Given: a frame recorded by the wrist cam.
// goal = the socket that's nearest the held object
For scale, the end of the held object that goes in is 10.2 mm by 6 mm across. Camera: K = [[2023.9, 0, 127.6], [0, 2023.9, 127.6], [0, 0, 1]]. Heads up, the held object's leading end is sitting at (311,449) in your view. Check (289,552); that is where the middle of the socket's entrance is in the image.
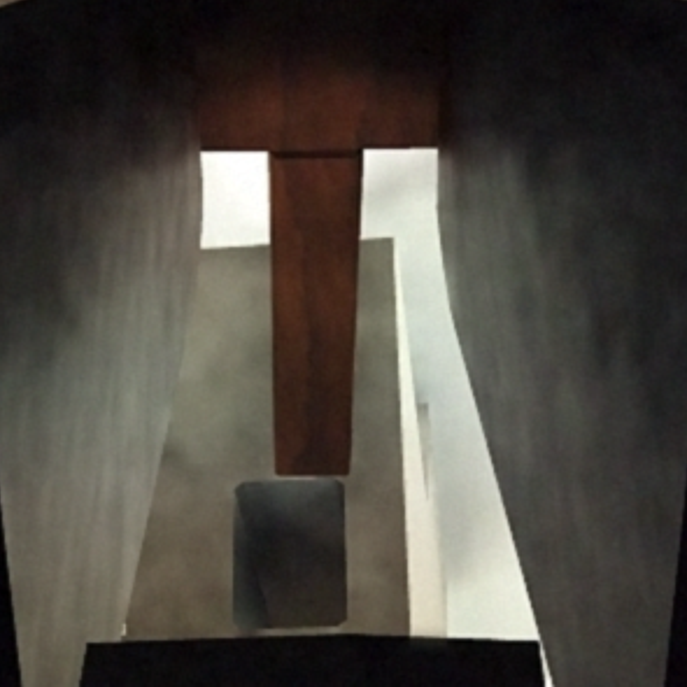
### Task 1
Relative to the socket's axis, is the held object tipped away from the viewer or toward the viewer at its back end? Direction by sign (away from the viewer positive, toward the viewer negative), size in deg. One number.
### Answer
5
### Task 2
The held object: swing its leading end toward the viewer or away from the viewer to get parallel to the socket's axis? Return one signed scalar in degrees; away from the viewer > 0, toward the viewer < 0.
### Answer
5
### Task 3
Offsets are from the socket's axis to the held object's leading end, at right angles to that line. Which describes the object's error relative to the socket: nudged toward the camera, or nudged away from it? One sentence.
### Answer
It's nudged toward the camera.
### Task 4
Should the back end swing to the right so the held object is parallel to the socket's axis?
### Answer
No
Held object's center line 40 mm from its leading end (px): (313,94)
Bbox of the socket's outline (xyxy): [232, 477, 347, 629]
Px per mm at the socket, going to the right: 11.4
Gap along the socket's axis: 21.8 mm
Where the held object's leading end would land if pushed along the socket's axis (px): (336,570)
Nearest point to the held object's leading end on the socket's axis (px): (259,430)
